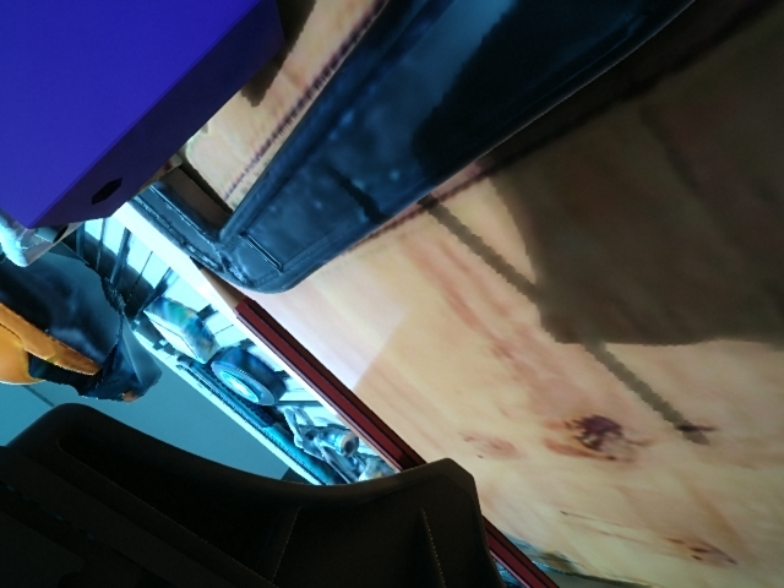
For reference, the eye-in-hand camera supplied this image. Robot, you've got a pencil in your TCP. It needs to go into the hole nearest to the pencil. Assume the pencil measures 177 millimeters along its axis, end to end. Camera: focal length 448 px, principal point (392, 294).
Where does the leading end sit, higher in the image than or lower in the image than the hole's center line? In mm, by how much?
higher, 2.0 mm

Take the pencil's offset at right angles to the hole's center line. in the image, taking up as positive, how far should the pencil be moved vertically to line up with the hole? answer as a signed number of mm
-2.0 mm

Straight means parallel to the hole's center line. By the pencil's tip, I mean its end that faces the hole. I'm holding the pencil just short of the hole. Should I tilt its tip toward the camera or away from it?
Toward the camera.

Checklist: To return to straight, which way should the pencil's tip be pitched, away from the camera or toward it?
The tip should be pitched 12° toward the camera.

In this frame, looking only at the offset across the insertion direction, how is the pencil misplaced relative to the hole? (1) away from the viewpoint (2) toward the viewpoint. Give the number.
2

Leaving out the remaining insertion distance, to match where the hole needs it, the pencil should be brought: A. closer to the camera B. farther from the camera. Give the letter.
B

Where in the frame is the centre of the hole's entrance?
(106, 191)

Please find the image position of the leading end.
(189, 256)

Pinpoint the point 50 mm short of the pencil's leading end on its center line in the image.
(314, 373)

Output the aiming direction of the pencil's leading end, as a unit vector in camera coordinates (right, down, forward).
[-0.71, -0.70, -0.08]
